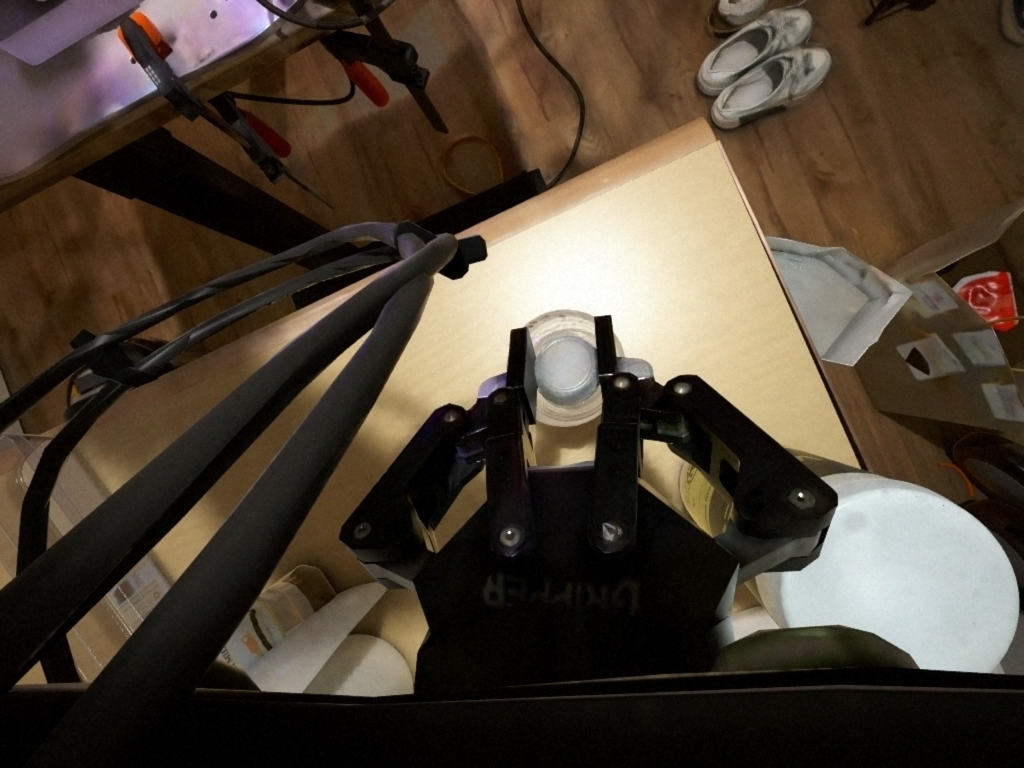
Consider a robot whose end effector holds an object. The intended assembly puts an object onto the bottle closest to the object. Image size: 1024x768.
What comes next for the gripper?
Tilt the object's back end 5.5° right and 15.3° toward the bottom of the picture, pivoting on its leading end. Move the object 4.3 mm left and 3.4 mm toward the top of the picture. Then push it straight on.

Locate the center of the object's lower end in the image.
(568, 372)

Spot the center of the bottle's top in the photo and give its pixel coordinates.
(559, 364)

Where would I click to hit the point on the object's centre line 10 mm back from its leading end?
(565, 365)

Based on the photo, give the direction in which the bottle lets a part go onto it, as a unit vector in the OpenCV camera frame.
[0.14, -0.01, 0.99]

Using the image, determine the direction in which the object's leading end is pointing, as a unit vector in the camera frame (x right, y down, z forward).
[0.23, 0.25, 0.94]

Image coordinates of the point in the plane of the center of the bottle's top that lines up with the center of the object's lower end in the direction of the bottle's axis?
(569, 372)
